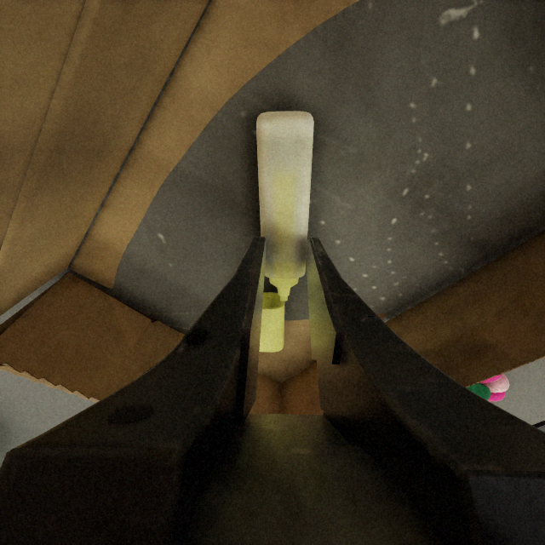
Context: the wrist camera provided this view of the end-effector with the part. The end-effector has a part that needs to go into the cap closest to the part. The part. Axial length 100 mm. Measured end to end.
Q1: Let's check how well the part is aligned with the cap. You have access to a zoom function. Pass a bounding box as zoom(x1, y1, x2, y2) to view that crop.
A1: zoom(220, 220, 340, 340)
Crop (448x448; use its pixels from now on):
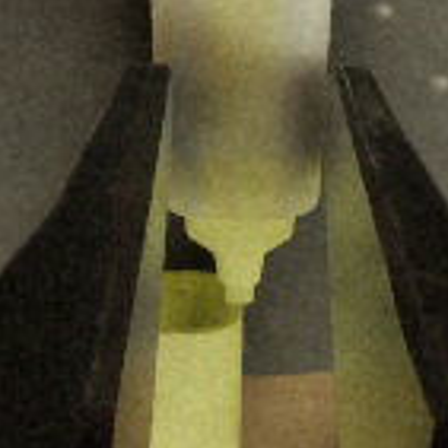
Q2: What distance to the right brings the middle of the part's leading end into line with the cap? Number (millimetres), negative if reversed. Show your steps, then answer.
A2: Leading end at (238, 300), cap at (171, 300)
Gap along the axis ≈ 1.8 mm
Pushed straight in, it lands at (238, 309)
Its miss has a component of 67.3 px to the right
Scale that way ≈ 6.04 px/mm
Offset = 67.3 / 6.04 = 11.1 mm
So: -11.1
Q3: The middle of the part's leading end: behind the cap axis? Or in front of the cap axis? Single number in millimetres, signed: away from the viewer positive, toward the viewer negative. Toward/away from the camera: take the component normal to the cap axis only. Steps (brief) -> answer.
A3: Leading end at (238, 300), cap at (171, 300)
Gap along the axis ≈ 1.8 mm
Pushed straight in, it lands at (238, 309)
Its miss has a component of 9.4 px toward the viewer
Scale that way ≈ 4.07 px/mm
Offset = 9.4 / 4.07 = 2.3 mm
So: -2.3
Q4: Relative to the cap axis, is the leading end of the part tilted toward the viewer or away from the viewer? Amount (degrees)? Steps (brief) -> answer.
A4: If it were straight, the part would be seen about 48° from end-on
It's seen about 47° from end-on
Its tail end leans 48 - 47 = 1° toward the viewer, so its leading end points away from the viewer
So: 1° away
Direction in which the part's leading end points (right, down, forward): [0.02, 0.79, 0.61]
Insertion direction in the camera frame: [0.02, 0.81, 0.59]
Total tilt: 1°
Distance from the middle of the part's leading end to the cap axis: 11.4 mm
